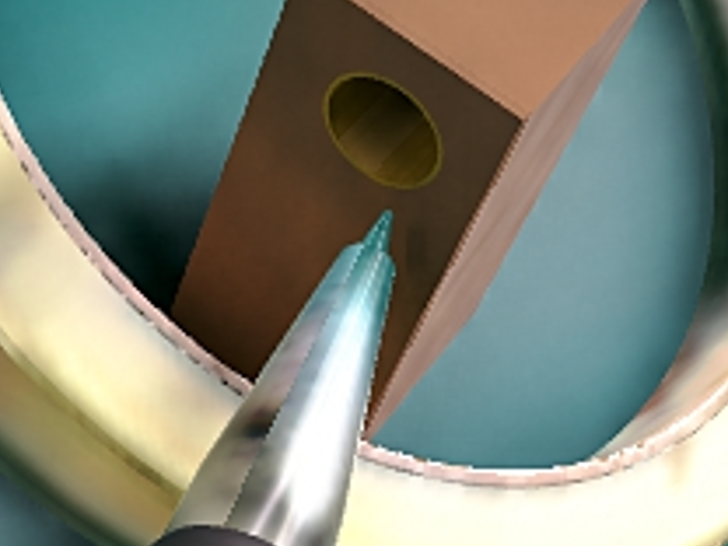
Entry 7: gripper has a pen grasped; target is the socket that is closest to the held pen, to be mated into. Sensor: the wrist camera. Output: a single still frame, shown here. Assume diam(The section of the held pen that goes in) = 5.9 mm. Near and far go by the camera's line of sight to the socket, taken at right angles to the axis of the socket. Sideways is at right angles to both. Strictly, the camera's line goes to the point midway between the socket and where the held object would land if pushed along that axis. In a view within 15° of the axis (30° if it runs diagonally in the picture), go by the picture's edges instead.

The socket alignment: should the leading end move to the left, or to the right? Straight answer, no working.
Left
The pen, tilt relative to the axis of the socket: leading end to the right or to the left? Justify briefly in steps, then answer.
Leading end at (388, 214)
20 mm back along its center line: (276, 483)
If it were straight, that would be at (187, 434)
The difference has a component of 98.0 px to the right
At about 19.3 px/mm, that's 98.0 / 19.3 = 5.1 mm
Its rear end leans asin(5.1 / 20) = 15° that way, so its leading end points to the left
=> Left
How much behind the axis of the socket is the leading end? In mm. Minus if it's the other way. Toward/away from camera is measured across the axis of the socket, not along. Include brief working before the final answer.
Leading end at (388, 214), socket at (382, 131)
Gap along the axis ≈ 2.9 mm
Pushed straight in, it lands at (413, 186)
Its miss has a component of 19.3 px away from the viewer
Scale that way ≈ 11.19 px/mm
Offset = 19.3 / 11.19 = 1.7 mm
=> 1.7
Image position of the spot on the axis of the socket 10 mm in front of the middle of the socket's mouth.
(287, 230)
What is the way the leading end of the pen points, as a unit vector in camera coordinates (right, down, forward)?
[0.23, -0.71, 0.67]
